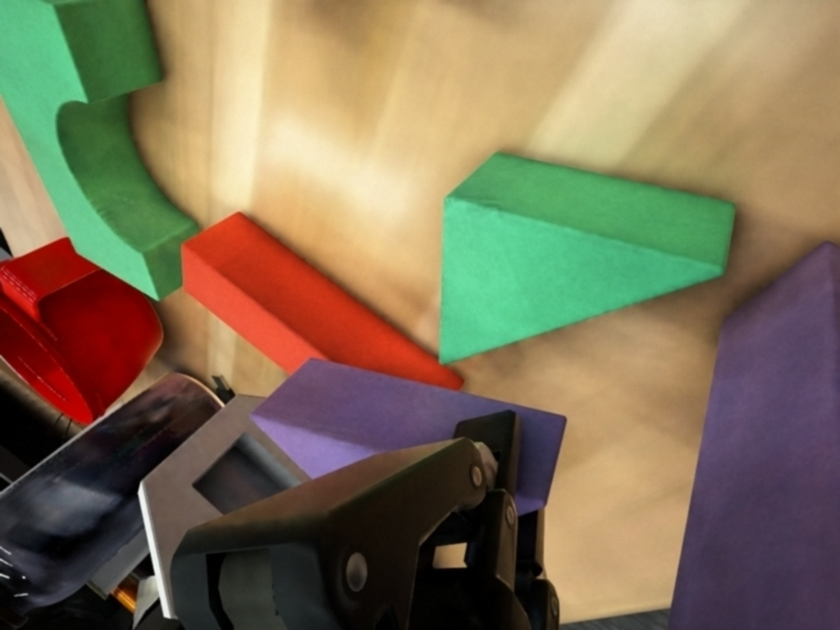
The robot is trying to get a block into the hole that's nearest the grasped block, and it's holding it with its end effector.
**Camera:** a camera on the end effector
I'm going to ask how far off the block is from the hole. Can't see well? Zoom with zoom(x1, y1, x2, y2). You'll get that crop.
zoom(90, 200, 520, 630)
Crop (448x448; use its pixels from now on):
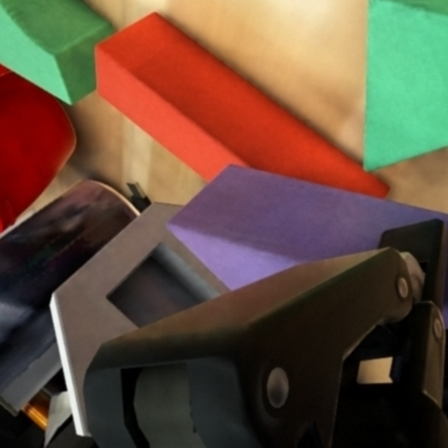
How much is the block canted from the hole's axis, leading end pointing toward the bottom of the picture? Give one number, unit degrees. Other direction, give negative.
7
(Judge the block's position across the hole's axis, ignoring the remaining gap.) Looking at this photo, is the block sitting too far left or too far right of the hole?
It's sitting too far right.
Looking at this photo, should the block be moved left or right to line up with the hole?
It should be moved left.
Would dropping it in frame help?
Yes
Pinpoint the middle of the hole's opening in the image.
(186, 315)
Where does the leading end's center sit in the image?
(268, 263)
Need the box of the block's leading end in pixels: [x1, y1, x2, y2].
[163, 164, 355, 375]
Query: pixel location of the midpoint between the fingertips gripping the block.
(428, 257)
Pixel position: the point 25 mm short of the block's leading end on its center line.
(306, 239)
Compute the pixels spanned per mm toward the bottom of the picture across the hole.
2.0
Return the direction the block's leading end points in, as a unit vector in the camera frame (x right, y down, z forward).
[-0.61, 0.51, 0.61]
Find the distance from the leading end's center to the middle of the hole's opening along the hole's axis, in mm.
108
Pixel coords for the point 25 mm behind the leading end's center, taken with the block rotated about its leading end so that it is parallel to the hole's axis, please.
(295, 246)
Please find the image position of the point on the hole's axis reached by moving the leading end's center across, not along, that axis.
(259, 270)
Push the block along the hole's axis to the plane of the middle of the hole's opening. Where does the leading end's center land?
(194, 310)
